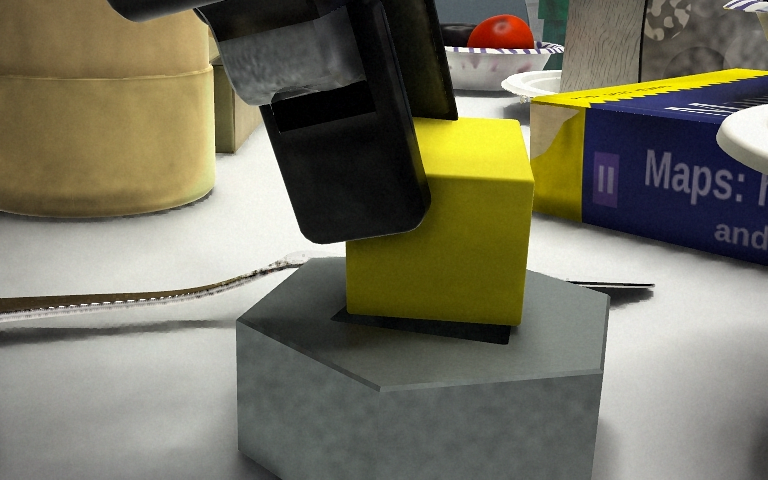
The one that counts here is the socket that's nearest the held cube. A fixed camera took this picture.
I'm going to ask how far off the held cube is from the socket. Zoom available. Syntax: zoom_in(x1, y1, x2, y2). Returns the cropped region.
zoom_in(190, 10, 590, 410)
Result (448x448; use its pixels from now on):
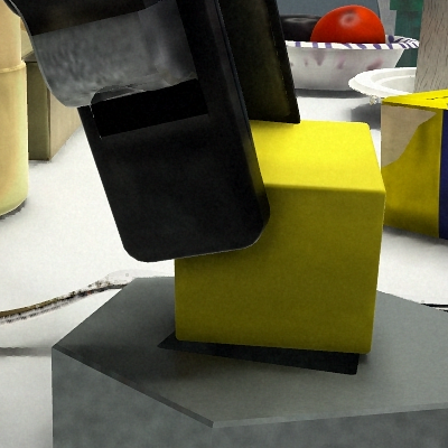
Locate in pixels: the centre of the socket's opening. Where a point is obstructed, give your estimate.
(272, 330)
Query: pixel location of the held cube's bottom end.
(277, 304)
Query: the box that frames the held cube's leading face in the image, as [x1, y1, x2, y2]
[177, 261, 368, 356]
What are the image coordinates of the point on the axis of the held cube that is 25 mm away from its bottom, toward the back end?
(282, 170)
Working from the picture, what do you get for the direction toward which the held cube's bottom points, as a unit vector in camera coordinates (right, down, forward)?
[0.00, 0.88, 0.48]
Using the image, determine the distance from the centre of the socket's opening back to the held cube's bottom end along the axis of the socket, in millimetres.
3.7 mm
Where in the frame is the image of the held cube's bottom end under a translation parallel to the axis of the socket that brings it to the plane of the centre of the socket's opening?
(276, 324)
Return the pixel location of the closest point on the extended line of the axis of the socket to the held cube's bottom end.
(274, 309)
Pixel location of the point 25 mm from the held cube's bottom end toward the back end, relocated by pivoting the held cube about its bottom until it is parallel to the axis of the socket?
(285, 161)
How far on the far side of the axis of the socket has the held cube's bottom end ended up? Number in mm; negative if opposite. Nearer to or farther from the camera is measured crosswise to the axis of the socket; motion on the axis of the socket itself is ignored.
2.9
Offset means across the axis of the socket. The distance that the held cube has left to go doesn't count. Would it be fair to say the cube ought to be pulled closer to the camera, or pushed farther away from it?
pulled
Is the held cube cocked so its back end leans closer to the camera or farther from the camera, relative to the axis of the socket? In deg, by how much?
Closer, 12°
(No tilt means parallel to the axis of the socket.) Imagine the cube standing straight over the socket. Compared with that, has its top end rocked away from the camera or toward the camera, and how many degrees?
Toward the camera, 12 degrees.
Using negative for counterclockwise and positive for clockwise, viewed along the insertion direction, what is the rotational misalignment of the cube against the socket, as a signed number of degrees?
-9°
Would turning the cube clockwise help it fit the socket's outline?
Yes.
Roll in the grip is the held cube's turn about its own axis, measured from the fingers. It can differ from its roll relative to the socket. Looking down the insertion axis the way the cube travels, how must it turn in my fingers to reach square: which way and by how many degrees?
Clockwise, 8 degrees
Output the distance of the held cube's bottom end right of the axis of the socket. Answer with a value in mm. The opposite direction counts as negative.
0.6
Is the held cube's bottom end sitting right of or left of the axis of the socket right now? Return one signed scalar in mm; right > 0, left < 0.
0.6
